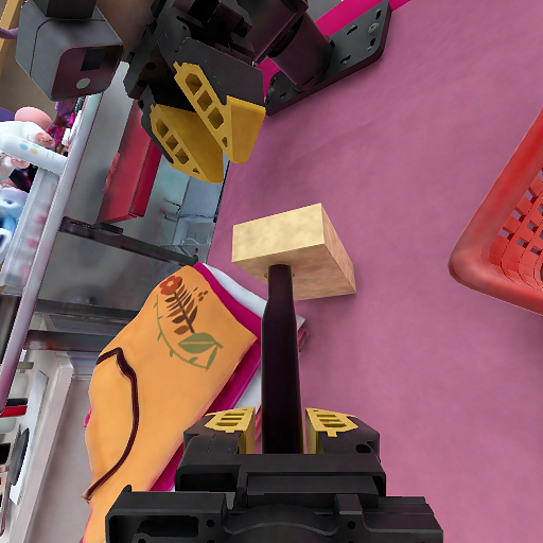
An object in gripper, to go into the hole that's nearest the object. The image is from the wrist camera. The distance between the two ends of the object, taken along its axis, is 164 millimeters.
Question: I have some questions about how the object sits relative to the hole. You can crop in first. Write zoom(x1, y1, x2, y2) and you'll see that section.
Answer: zoom(220, 220, 360, 360)
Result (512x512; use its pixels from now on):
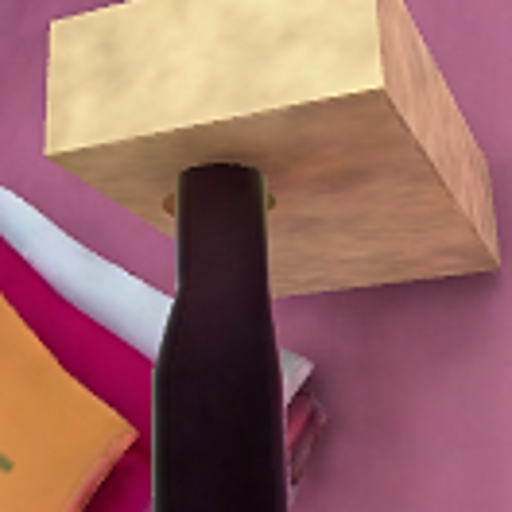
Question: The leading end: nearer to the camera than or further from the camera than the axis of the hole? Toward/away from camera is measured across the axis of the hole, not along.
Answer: nearer
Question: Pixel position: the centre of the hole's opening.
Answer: (218, 204)
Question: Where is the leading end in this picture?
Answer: (220, 176)
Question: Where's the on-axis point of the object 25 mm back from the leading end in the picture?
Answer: (220, 300)
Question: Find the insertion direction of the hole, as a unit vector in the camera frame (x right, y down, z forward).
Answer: [-0.01, -0.93, 0.36]
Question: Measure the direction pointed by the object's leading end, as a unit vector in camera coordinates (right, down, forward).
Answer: [0.01, -0.94, 0.35]
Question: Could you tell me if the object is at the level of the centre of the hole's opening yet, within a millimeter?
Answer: yes
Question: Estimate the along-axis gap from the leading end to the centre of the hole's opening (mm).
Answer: 0
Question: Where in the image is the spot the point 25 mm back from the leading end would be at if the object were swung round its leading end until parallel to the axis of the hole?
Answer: (222, 300)
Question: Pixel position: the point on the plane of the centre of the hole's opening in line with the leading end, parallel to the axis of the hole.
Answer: (220, 174)
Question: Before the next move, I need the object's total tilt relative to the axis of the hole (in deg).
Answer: 1
